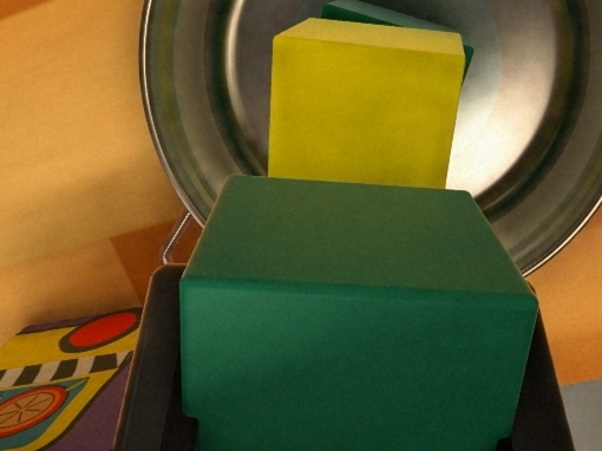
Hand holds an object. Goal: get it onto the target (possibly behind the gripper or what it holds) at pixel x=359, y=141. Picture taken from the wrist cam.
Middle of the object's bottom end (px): (340, 290)
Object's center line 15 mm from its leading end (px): (343, 352)
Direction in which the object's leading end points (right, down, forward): [-0.03, -0.40, 0.91]
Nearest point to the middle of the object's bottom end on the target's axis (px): (333, 200)
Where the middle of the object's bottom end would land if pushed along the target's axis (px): (363, 213)
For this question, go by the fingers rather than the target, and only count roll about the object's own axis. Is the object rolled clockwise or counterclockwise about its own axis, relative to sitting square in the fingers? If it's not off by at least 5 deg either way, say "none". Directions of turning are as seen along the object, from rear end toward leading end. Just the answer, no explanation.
none
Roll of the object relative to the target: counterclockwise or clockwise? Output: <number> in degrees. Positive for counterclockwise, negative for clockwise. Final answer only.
0
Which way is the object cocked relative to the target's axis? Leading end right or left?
Left
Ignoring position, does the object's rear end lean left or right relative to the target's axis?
Right
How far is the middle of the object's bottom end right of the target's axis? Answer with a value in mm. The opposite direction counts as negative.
4.5
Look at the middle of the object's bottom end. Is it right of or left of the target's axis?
Right
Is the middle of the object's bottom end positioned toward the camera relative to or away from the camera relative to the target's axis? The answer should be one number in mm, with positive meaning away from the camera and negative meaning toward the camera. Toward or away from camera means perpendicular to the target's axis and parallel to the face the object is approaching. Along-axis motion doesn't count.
11.2
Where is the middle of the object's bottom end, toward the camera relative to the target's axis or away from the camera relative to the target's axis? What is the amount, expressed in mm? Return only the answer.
11.2 mm away
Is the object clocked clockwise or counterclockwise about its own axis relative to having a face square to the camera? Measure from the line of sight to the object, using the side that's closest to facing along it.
Clockwise
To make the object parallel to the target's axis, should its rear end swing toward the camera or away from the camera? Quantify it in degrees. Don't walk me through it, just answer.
4 deg away
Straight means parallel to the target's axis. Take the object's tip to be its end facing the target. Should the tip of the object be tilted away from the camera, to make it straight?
No
